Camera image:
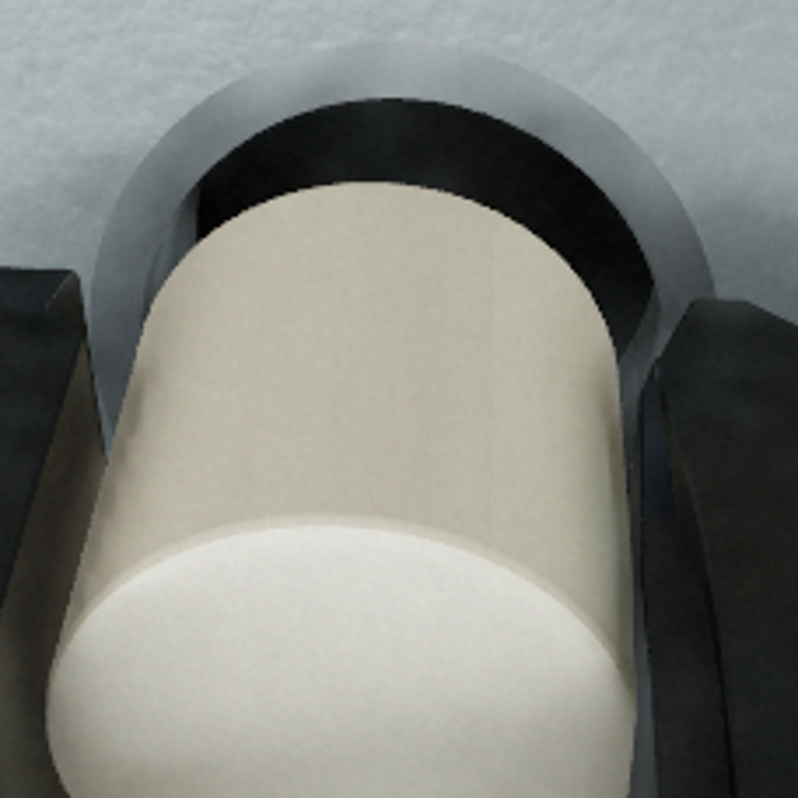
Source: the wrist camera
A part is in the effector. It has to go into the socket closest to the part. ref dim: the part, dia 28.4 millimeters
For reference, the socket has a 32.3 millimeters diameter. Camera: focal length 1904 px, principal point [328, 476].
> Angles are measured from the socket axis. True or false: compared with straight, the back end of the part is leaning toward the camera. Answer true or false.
false
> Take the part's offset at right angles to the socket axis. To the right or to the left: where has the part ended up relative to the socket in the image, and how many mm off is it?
To the left, 1 mm
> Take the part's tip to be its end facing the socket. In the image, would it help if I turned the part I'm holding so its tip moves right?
Yes
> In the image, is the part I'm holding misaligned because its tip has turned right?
No
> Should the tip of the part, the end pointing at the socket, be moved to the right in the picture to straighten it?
Yes
